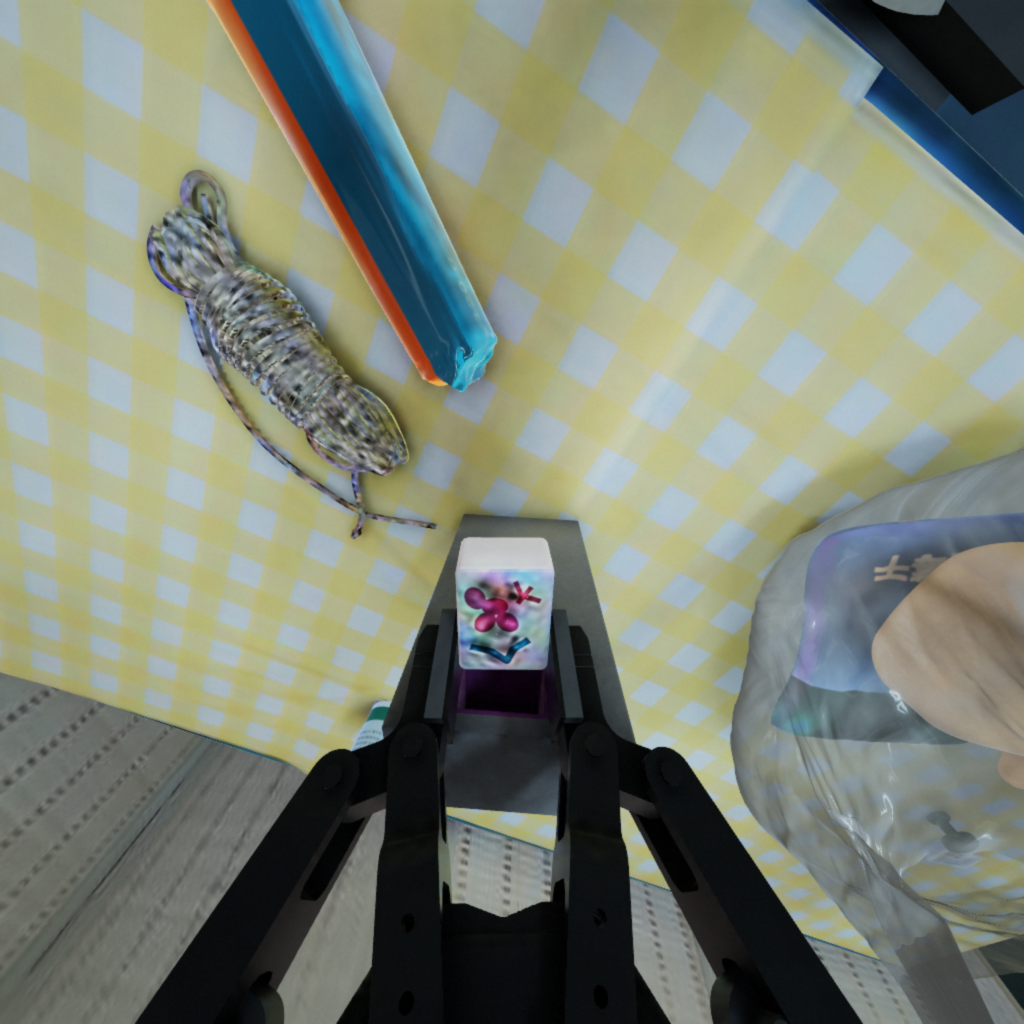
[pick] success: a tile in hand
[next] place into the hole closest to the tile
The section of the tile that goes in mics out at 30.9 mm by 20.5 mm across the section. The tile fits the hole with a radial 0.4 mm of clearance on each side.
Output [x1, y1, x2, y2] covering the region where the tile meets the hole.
[380, 530, 620, 770]
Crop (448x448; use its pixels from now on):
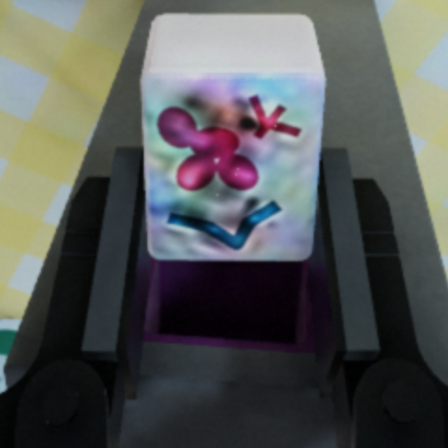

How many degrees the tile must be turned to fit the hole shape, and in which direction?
4° clockwise

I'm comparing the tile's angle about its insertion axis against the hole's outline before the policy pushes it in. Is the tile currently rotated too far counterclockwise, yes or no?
Yes.

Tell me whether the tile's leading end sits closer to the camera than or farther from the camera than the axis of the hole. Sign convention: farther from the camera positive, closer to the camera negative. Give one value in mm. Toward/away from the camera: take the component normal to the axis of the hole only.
3.6

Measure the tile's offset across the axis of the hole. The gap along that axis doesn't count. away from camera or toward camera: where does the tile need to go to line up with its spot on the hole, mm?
toward camera, 3.6 mm

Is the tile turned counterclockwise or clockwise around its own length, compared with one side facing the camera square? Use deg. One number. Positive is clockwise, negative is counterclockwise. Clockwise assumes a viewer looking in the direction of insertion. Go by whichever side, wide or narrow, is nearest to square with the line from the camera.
-2
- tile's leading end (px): (229, 222)
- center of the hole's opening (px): (228, 289)
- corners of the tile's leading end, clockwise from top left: (158, 184), (300, 186), (311, 265), (148, 264)
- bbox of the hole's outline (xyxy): [141, 242, 307, 344]
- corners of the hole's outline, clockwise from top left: (159, 242), (304, 252), (307, 344), (141, 332)
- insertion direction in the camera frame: [-0.04, 0.90, 0.44]
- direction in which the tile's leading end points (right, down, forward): [-0.04, 0.90, 0.43]
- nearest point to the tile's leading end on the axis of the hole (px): (230, 237)
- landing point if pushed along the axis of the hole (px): (227, 274)
